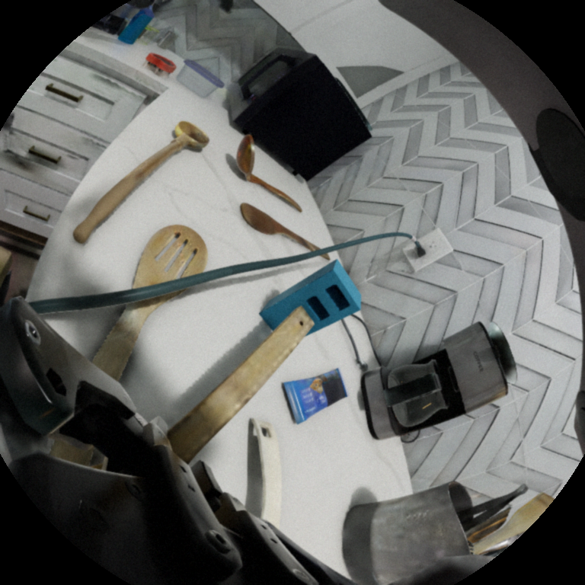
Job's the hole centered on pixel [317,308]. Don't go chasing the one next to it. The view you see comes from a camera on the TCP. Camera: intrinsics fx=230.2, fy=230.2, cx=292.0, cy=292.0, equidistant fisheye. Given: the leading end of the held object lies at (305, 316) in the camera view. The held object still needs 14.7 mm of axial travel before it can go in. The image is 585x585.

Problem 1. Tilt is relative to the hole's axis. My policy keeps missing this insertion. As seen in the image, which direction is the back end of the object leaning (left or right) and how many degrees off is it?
Left, 11 degrees

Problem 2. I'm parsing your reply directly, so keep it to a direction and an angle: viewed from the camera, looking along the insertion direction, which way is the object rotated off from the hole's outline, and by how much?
counterclockwise 5°

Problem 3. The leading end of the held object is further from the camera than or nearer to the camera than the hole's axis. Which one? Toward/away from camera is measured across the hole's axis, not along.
further

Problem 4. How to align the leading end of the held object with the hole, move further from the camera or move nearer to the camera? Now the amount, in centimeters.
nearer, 0.51 cm

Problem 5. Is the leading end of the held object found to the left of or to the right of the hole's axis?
left

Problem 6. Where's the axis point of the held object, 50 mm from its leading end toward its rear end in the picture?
(281, 341)

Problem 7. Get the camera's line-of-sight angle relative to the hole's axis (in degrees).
31°

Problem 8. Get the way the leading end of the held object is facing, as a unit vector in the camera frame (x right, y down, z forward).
[0.46, -0.36, 0.81]

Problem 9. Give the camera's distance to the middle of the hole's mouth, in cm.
24.9 cm

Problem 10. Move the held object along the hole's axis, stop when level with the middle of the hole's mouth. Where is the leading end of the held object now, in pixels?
(308, 309)
